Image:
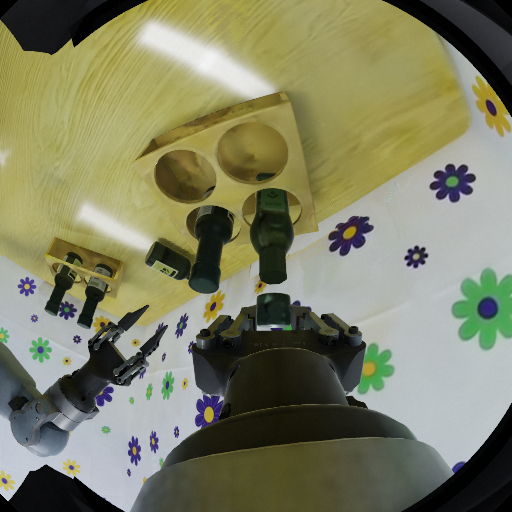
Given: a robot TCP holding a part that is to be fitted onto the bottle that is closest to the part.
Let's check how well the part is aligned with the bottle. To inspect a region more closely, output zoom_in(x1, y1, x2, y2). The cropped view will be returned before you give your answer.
zoom_in(210, 240, 320, 350)
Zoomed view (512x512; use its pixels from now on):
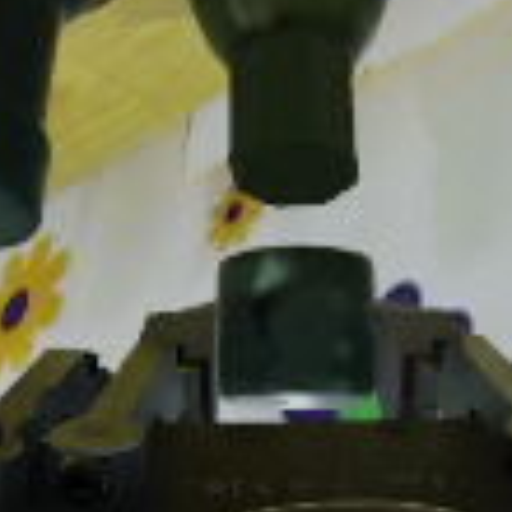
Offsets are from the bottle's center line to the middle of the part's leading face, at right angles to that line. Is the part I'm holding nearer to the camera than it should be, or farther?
It's farther than it should be.
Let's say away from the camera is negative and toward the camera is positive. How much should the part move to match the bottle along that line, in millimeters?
+15.4 mm
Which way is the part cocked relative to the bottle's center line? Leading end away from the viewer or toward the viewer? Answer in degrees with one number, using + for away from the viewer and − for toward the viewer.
-15
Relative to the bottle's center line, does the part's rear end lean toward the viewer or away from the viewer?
Away
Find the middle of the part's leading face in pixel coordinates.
(295, 260)
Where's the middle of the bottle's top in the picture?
(295, 173)
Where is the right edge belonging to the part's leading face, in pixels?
(373, 258)
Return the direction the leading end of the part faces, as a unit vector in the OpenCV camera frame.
[0.01, -0.92, 0.40]
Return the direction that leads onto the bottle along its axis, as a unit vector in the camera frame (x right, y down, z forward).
[0.02, -0.78, 0.63]
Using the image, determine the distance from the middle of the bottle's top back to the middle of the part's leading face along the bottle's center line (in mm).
10.8
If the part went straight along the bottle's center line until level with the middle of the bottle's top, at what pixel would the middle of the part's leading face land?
(294, 214)
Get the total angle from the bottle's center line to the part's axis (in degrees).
15
